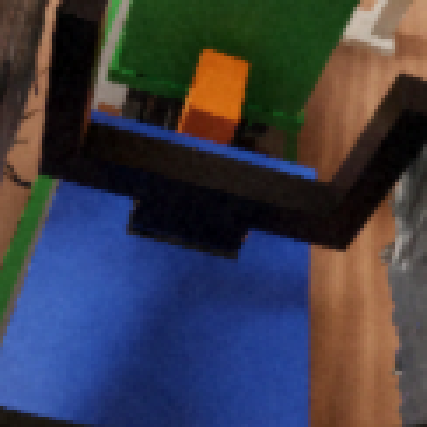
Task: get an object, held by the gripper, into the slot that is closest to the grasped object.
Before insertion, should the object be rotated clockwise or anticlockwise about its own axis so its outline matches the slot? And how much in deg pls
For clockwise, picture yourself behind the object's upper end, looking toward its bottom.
0°

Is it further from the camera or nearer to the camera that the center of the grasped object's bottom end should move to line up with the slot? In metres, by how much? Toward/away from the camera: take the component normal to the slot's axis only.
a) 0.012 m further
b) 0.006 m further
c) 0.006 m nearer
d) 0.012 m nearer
a

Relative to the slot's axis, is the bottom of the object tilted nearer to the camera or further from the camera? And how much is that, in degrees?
0°
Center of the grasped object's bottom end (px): (185, 226)
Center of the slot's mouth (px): (186, 223)
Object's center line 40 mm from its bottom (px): (251, 64)
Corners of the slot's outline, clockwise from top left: (140, 193), (237, 218), (233, 255), (131, 229)
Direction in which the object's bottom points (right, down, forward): [-0.24, 0.64, 0.72]
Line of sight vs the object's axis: 37°
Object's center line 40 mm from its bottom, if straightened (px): (254, 65)
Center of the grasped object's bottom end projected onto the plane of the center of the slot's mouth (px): (168, 267)
